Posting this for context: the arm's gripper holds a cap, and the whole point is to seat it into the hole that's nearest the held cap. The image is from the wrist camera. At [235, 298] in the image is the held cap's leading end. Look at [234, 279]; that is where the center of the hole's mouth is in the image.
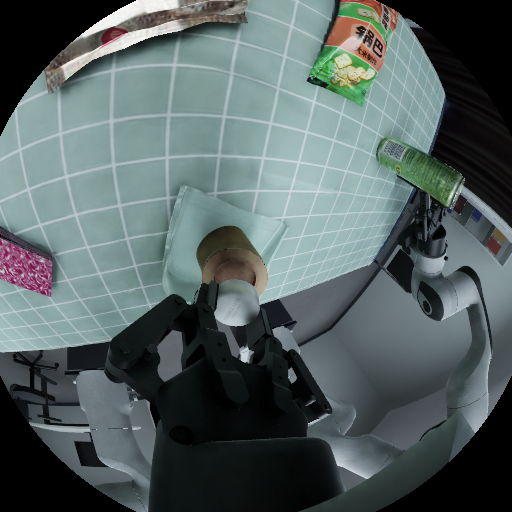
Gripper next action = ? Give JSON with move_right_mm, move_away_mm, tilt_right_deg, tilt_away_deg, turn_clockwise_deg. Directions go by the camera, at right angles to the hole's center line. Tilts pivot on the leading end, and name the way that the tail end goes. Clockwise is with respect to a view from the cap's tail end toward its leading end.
{"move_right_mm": 0.1, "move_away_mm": -3.0, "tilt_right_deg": 5, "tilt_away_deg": -6, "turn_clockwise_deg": 0}
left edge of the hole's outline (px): [213, 280]
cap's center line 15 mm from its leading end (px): [234, 309]
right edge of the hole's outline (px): [256, 278]
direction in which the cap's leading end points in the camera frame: [-0.03, -0.46, 0.89]
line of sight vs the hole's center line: 28 degrees
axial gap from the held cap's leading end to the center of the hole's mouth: 29.0 mm
